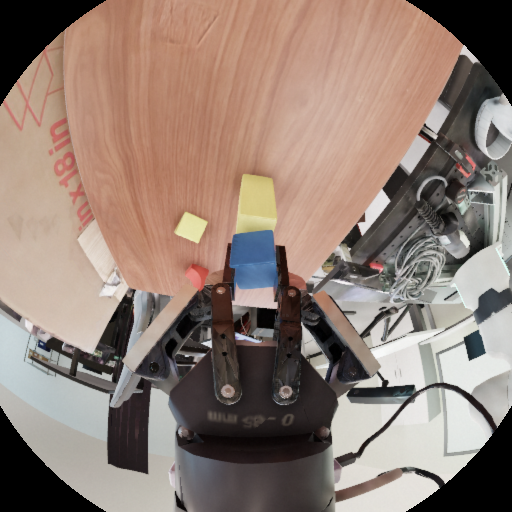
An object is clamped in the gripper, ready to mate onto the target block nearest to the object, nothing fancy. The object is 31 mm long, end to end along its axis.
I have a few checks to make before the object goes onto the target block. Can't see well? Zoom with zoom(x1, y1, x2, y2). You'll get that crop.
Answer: zoom(200, 180, 310, 290)
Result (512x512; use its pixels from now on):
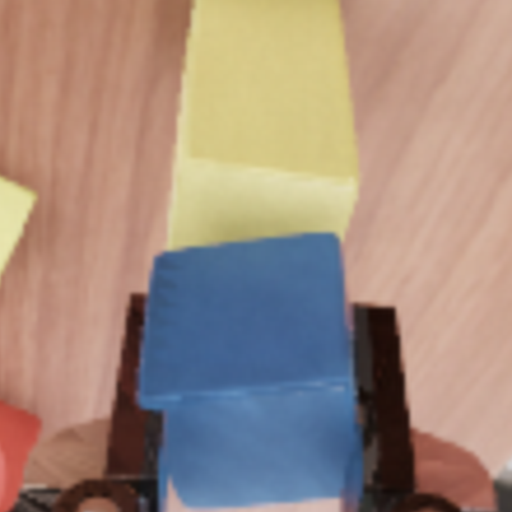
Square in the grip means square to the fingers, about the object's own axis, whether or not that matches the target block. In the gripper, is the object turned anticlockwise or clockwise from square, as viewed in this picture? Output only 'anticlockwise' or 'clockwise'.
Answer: anticlockwise
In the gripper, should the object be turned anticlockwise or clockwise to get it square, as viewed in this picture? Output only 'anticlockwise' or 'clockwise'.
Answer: clockwise
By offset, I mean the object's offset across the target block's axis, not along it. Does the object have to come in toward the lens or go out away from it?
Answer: in
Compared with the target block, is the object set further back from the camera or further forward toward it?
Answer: Further back
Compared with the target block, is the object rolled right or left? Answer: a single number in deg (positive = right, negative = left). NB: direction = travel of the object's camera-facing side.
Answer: -19
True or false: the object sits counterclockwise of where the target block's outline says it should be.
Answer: True.
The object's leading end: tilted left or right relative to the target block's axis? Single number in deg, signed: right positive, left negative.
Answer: 0
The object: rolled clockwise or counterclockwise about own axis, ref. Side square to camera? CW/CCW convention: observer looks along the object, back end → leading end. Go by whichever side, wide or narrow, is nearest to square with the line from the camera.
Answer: Counterclockwise
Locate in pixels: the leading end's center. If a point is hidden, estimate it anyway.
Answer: (259, 302)
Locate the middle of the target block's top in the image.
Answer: (257, 238)
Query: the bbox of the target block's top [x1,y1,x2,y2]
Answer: [162, 162, 364, 303]
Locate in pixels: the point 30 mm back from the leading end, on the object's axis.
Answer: (258, 450)
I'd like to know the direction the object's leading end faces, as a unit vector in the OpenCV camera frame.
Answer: [0.00, -0.76, 0.65]
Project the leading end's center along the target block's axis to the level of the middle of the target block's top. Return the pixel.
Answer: (259, 267)
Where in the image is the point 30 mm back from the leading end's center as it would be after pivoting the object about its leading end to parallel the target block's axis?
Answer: (259, 457)
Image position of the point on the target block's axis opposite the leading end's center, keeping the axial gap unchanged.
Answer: (257, 273)
